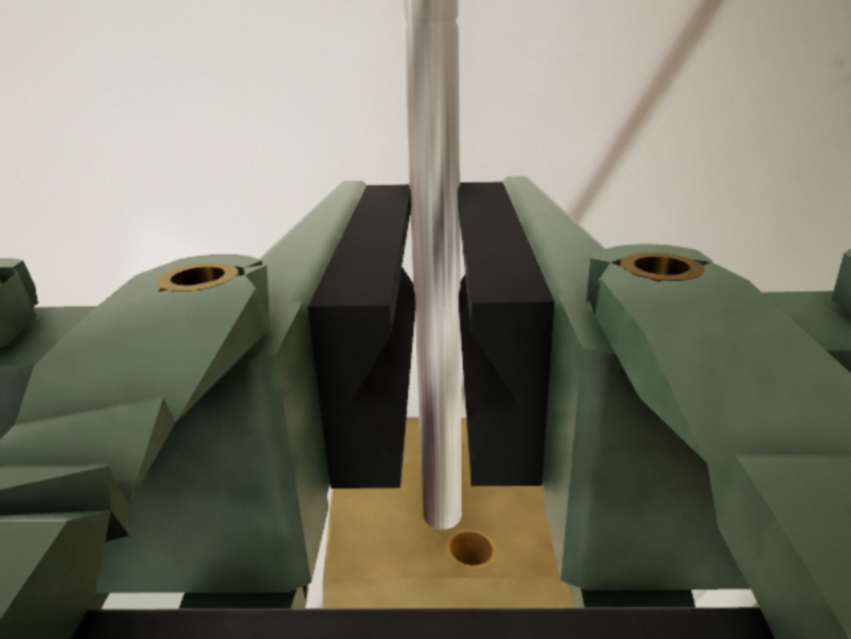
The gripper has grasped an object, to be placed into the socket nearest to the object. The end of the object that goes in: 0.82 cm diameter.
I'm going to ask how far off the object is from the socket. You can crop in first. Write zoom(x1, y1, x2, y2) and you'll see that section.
zoom(320, 390, 520, 590)
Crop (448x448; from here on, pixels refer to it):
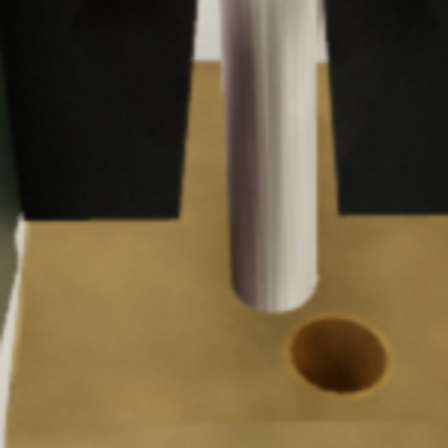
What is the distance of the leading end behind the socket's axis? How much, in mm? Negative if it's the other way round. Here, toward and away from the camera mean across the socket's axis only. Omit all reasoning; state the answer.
0.1
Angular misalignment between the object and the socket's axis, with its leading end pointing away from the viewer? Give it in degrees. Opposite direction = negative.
1.2
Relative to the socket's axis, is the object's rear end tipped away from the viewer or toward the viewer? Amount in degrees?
1.2° toward
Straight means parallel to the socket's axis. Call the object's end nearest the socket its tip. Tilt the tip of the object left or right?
Left
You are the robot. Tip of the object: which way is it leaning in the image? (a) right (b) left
a
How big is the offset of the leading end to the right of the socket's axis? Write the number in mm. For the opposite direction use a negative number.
-7.0
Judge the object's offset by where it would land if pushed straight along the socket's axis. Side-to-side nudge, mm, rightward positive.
7.0 mm
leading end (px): [273, 282]
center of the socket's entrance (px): [338, 354]
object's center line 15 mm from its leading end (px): [270, 157]
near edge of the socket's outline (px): [335, 392]
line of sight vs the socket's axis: 44.2°
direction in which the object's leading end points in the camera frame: [0.03, 0.90, 0.44]
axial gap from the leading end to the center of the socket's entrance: 7.7 mm
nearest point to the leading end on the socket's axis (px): [346, 294]
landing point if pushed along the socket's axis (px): [267, 342]
